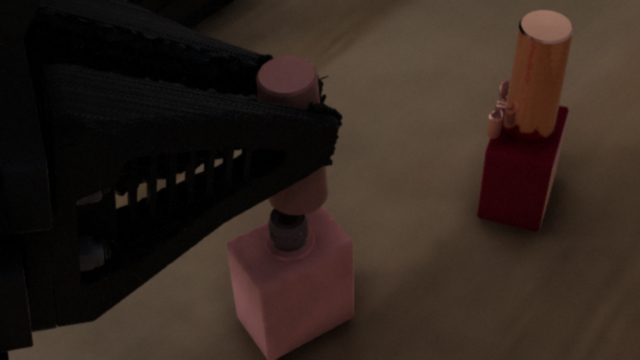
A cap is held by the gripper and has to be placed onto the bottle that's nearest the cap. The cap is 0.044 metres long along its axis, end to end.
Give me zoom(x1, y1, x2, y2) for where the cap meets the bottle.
zoom(260, 140, 360, 240)
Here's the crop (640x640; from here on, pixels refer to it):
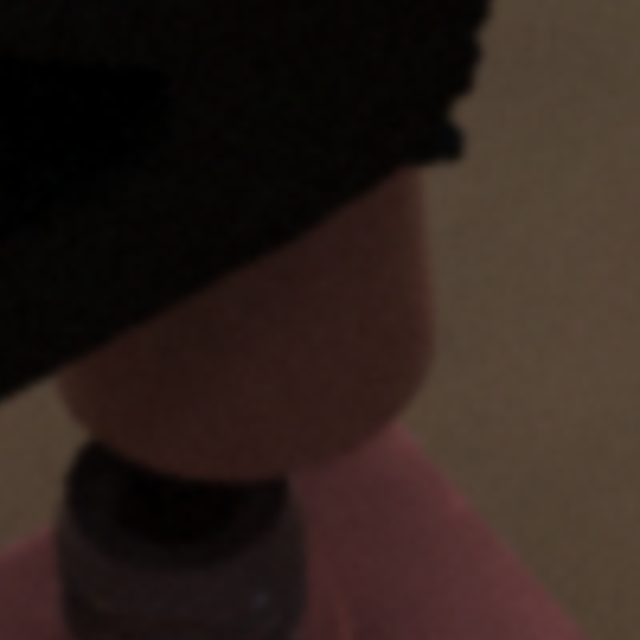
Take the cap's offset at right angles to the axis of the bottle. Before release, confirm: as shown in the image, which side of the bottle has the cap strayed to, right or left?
Right
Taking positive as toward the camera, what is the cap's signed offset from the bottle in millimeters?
-3.4 mm
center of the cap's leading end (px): [241, 334]
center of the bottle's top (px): [176, 487]
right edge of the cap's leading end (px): [436, 317]
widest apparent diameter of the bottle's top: 231 px
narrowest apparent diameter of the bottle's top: 172 px
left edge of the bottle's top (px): [60, 495]
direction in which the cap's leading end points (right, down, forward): [0.05, 0.68, 0.73]
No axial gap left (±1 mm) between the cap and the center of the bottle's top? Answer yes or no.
no
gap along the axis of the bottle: 6.0 mm
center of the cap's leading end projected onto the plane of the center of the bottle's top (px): [247, 424]
